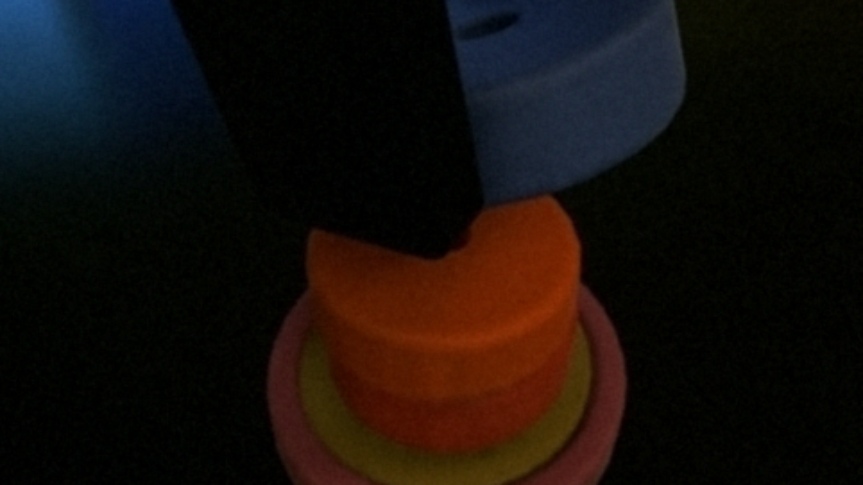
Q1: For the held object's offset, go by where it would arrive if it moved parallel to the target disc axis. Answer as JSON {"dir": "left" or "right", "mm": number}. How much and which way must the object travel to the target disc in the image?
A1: {"dir": "left", "mm": 7.6}
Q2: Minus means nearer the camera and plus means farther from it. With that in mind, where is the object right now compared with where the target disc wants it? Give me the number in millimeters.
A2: -4.5 mm
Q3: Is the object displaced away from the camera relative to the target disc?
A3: No
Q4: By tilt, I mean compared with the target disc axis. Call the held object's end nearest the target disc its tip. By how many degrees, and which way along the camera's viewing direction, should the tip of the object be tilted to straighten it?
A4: 5° away from the camera
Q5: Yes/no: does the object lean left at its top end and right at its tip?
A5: yes
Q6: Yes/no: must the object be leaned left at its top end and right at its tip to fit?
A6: no
